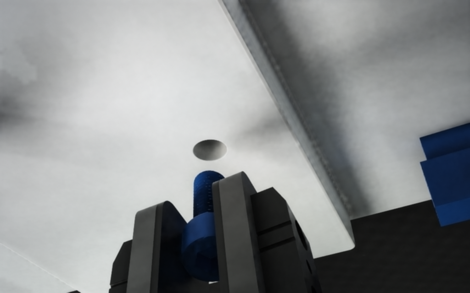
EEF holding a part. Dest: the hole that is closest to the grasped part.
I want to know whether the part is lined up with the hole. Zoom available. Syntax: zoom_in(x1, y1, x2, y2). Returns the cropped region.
zoom_in(100, 63, 330, 293)
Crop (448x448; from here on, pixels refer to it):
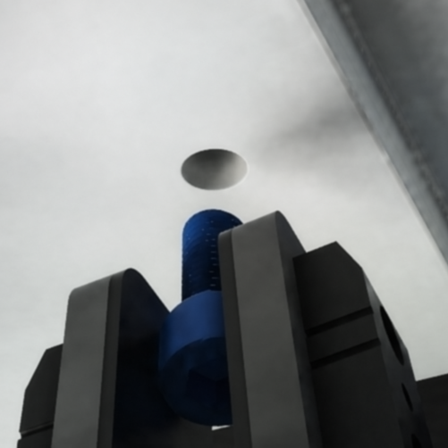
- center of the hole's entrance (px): [214, 170]
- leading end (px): [214, 233]
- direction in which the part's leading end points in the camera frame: [-0.06, -0.51, 0.86]
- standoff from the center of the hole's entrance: 12.8 mm
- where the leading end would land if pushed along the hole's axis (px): [211, 156]
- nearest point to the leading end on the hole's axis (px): [217, 246]
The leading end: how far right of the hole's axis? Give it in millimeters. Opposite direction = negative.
-0.4
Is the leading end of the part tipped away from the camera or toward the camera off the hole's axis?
away
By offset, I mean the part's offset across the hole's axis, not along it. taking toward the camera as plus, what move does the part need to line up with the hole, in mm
-3.1 mm
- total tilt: 20.4°
